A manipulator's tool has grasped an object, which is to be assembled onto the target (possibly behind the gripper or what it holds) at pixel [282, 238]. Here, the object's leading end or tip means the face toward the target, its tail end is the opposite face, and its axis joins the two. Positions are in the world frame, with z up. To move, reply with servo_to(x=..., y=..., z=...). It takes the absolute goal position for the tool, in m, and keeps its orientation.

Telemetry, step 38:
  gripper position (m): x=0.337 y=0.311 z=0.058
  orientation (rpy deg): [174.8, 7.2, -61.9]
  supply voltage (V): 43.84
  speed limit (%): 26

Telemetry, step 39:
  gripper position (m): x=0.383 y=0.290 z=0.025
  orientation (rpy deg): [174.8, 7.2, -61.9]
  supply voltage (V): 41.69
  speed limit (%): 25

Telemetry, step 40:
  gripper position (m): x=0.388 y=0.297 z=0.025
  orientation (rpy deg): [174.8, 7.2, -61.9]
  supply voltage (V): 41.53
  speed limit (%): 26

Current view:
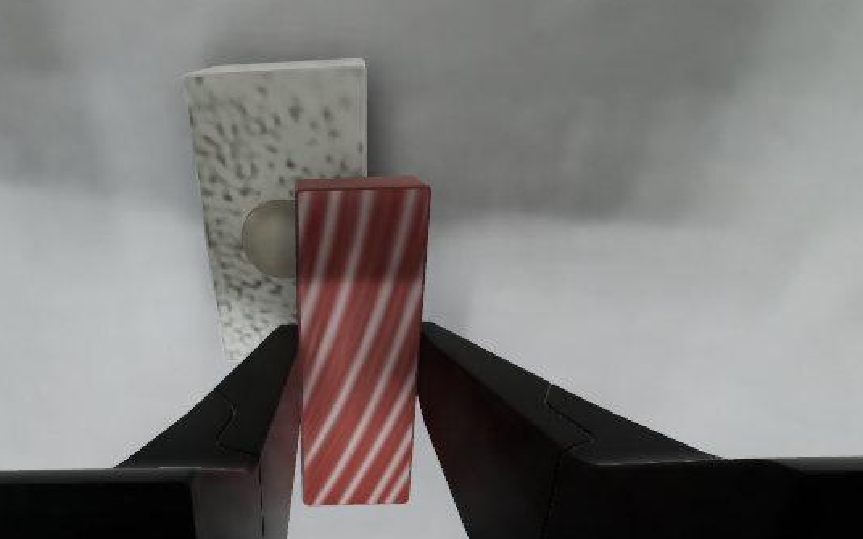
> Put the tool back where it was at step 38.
servo_to(x=0.337, y=0.311, z=0.058)
